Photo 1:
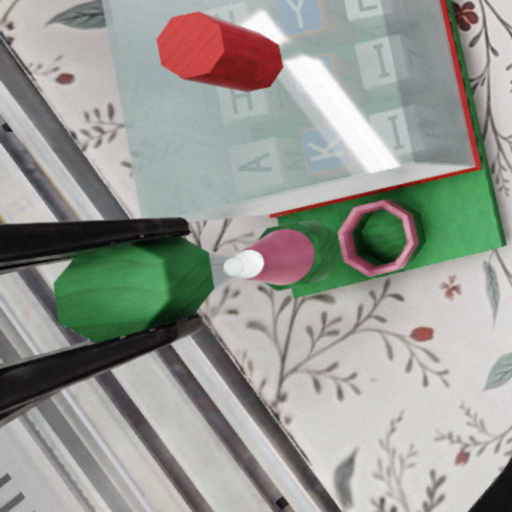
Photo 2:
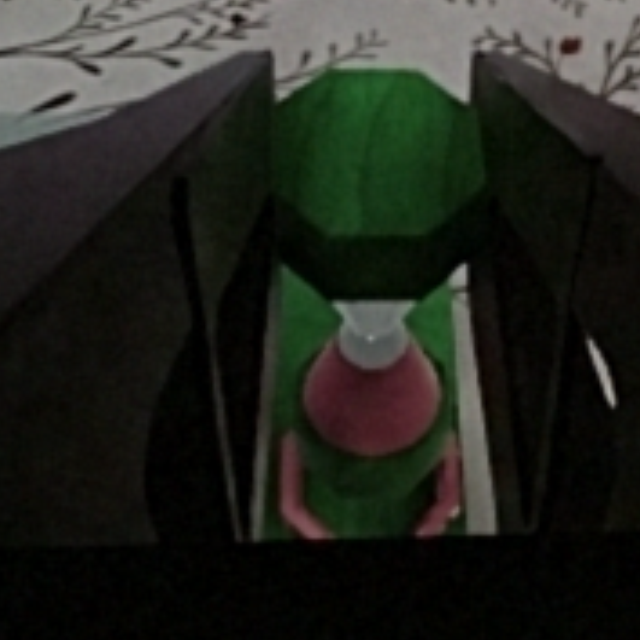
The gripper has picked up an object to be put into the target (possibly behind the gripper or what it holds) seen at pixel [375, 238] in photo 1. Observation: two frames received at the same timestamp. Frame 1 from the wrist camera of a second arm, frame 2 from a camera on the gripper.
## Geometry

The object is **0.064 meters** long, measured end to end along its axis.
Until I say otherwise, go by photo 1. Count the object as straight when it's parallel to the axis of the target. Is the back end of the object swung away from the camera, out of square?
No
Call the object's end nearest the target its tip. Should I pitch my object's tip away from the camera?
No.
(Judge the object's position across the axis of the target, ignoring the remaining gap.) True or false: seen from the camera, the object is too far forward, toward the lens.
False
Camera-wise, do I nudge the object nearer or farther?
nearer
